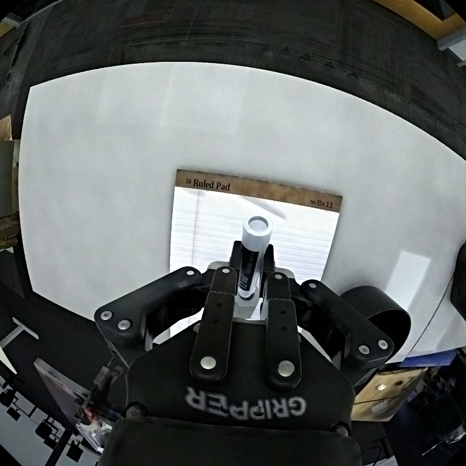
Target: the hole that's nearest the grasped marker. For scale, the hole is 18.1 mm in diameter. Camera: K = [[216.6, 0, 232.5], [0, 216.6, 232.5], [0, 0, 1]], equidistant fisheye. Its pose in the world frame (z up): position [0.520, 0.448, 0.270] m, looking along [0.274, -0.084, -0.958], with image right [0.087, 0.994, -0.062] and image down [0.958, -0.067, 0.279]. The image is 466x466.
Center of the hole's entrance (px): (246, 293)
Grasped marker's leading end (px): (245, 292)
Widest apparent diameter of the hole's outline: 16 px
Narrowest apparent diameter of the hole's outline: 14 px
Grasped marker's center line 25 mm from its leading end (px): (247, 281)
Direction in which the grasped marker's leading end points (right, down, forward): [-0.02, 0.61, 0.80]
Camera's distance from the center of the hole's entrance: 25.2 cm
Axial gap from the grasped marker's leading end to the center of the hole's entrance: 34.0 mm
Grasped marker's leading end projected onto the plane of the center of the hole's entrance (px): (240, 305)
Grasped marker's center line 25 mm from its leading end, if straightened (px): (249, 279)

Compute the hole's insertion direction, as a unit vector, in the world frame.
[0.83, -0.21, -0.51]

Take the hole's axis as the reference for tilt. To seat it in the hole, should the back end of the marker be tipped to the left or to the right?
right

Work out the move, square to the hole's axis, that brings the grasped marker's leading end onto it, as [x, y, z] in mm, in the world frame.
[-6.9, 6.9, -14.2]

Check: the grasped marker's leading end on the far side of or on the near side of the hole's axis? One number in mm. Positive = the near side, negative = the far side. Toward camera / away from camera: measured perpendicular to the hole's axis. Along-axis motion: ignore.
17.1

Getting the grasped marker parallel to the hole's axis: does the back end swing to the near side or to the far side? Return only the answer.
Far side

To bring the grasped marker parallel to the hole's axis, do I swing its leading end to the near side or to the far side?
Near side

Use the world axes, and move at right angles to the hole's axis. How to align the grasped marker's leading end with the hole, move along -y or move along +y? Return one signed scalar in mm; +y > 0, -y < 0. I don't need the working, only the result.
6.9
